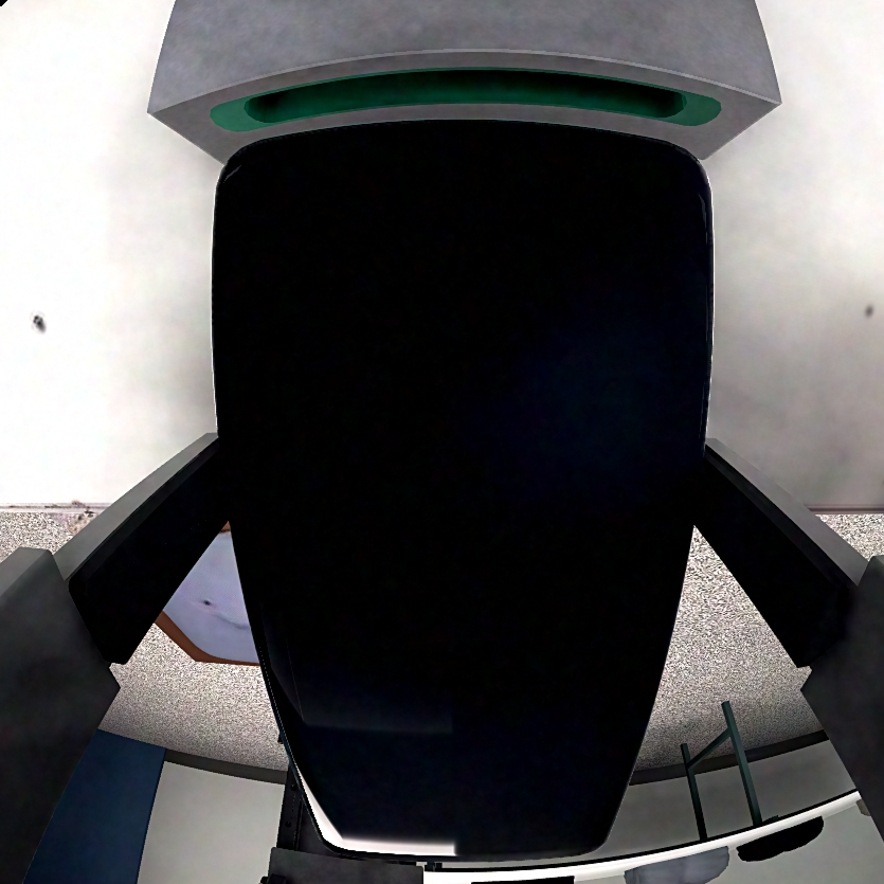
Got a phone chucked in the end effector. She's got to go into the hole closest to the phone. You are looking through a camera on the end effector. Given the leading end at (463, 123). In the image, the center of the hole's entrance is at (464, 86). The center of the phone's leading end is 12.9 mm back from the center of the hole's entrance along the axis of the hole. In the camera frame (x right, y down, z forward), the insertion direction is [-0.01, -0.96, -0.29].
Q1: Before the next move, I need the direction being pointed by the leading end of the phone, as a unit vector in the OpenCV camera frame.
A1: [0.01, -0.95, -0.31]
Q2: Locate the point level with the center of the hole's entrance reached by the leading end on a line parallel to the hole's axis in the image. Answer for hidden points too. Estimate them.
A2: (463, 64)
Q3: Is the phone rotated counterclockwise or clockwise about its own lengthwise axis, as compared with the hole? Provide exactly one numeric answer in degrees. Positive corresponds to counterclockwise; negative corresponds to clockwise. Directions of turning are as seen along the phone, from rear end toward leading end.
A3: -1
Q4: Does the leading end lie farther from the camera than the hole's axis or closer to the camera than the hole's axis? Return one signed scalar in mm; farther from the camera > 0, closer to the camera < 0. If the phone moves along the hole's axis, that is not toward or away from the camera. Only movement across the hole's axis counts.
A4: -7.6
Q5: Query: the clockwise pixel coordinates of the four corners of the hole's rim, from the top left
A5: (235, 102), (695, 96), (672, 120), (258, 126)
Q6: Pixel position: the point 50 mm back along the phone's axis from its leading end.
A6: (461, 421)
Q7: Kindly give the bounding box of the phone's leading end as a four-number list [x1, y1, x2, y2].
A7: [236, 137, 692, 156]
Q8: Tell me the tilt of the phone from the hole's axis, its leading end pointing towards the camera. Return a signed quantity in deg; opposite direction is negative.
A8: 1
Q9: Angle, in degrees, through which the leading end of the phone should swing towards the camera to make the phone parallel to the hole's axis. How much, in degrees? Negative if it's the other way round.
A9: -1
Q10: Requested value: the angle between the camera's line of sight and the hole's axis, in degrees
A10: 57 degrees
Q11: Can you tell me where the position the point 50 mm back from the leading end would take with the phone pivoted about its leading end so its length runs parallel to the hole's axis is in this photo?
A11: (467, 422)
